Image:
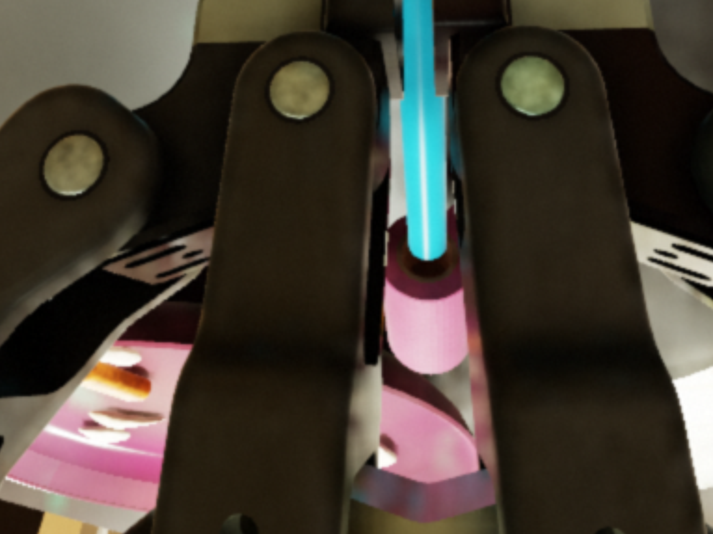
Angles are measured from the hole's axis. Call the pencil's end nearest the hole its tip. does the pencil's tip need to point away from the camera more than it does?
yes
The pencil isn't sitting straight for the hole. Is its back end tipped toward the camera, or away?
Away
